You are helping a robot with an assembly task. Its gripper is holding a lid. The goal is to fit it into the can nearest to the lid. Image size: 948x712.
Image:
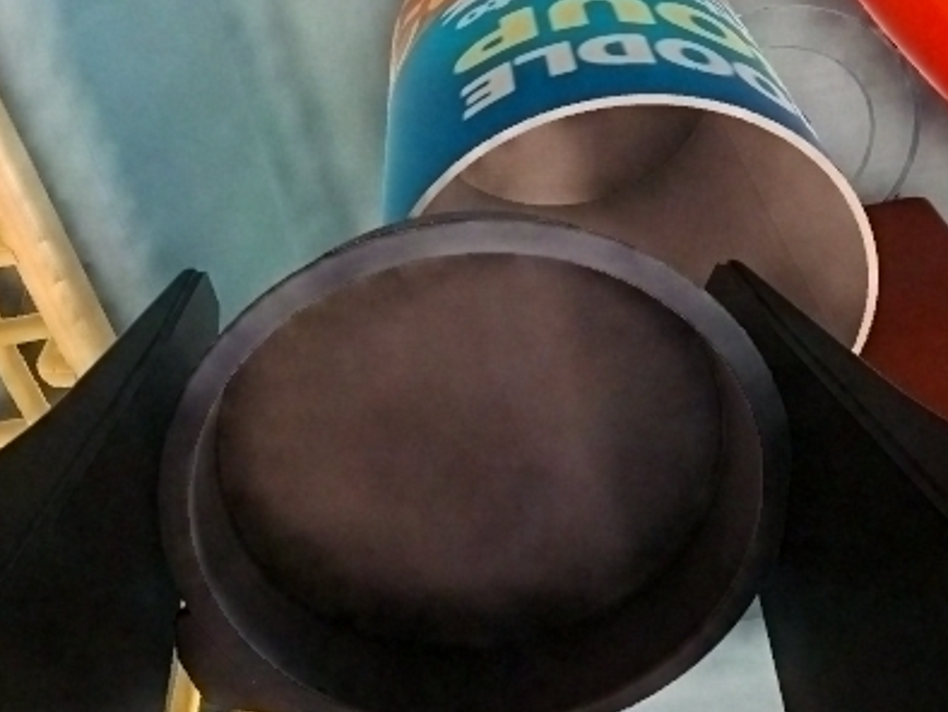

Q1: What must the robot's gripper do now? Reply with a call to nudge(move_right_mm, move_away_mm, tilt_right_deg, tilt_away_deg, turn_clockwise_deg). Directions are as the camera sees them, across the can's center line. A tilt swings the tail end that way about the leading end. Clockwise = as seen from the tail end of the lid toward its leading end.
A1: nudge(20.2, -3.1, -3, 9, 0)

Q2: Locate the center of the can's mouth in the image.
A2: (626, 320)

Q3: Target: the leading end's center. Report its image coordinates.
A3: (473, 447)

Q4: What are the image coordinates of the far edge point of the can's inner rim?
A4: (643, 491)

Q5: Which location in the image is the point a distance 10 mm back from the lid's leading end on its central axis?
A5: (478, 503)

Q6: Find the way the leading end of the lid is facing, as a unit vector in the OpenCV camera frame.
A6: [-0.05, -0.38, 0.92]

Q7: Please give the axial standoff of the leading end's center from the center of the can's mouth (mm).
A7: 15.0 mm

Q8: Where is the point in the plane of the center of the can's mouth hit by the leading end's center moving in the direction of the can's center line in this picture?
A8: (468, 362)

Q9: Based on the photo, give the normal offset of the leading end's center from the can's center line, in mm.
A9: 20.5 mm
